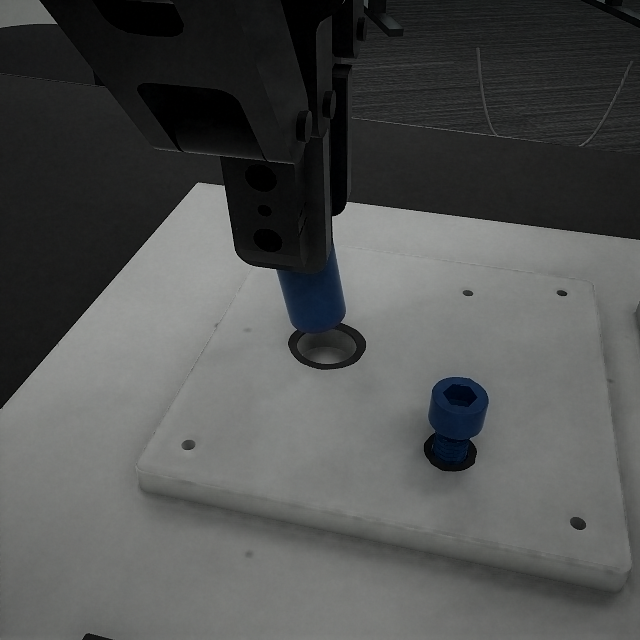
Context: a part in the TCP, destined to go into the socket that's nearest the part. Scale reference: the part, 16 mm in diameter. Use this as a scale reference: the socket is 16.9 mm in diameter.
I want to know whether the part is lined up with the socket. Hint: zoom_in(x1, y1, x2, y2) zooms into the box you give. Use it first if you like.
zoom_in(240, 220, 390, 370)
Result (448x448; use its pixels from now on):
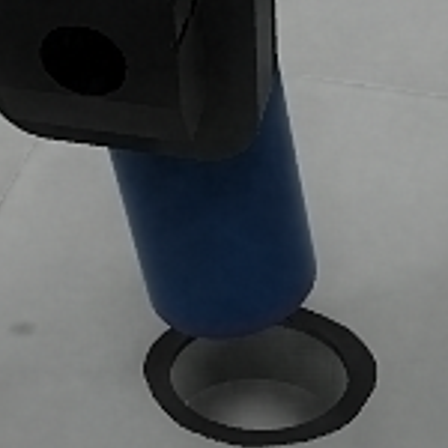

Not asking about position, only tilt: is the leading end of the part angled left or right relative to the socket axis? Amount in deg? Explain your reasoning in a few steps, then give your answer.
Leading end at (232, 280)
10 mm back along its center line: (214, 202)
If it were straight, that would be at (234, 191)
The difference has a component of 19.7 px left
At about 11.1 px/mm, that's 19.7 / 11.1 = 1.8 mm
Its back end leans asin(1.8 / 10) = 10° that way, so its leading end points right
=> right, 10°

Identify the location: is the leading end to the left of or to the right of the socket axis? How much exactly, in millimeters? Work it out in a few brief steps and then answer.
Leading end at (232, 280), socket at (259, 371)
Gap along the axis ≈ 9.8 mm
Pushed straight in, it lands at (230, 362)
Its miss has a component of 28.7 px left
Scale that way ≈ 10.43 px/mm
Offset = 28.7 / 10.43 = 2.8 mm
=> left, 2.8 mm

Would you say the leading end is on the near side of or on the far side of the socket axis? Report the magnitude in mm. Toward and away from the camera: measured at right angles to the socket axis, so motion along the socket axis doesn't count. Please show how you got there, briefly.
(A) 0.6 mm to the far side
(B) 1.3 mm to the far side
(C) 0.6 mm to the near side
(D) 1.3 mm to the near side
Leading end at (232, 280), socket at (259, 371)
Gap along the axis ≈ 9.8 mm
Pushed straight in, it lands at (230, 362)
Its miss has a component of 8.4 px to the far side
Scale that way ≈ 6.57 px/mm
Offset = 8.4 / 6.57 = 1.3 mm
=> B

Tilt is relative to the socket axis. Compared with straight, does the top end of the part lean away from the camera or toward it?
toward

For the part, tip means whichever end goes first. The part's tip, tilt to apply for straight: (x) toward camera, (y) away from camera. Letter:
x

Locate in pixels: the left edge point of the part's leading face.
(148, 288)

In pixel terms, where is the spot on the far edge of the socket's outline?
(260, 316)

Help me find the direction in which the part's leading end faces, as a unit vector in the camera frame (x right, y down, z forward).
[0.16, 0.70, 0.70]

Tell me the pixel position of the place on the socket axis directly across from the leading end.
(262, 289)
